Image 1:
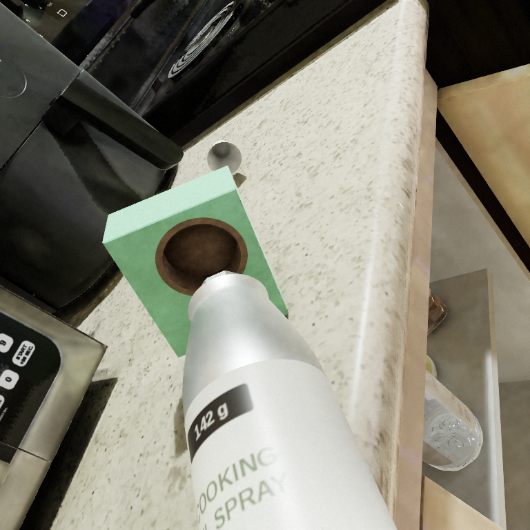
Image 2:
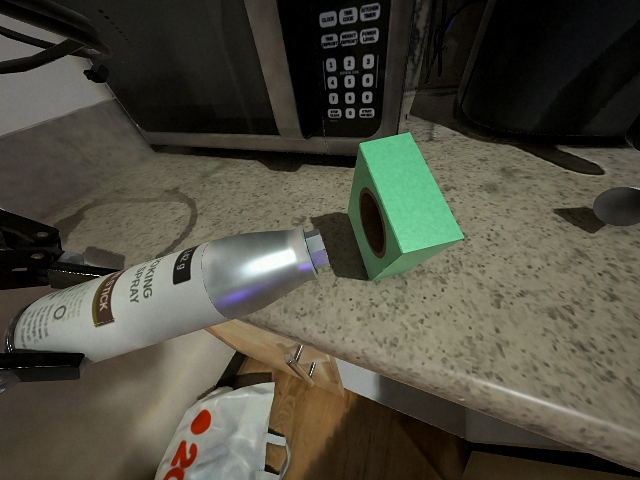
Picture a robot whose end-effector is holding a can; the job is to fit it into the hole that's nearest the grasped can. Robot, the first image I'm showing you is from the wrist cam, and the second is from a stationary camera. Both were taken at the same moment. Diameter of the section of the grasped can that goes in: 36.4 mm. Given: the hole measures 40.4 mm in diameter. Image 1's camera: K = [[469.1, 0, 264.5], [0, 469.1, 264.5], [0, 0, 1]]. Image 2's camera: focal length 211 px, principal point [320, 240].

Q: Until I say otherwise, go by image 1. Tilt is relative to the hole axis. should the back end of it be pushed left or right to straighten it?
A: left
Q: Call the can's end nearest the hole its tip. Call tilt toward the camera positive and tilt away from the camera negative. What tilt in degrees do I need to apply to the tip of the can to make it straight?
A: -5°
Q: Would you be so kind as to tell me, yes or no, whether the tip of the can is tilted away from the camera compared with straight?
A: No
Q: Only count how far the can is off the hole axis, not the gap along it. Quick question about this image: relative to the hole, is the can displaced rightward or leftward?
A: It's displaced rightward.
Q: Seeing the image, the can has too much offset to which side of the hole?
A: The right
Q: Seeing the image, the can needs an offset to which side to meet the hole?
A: The left
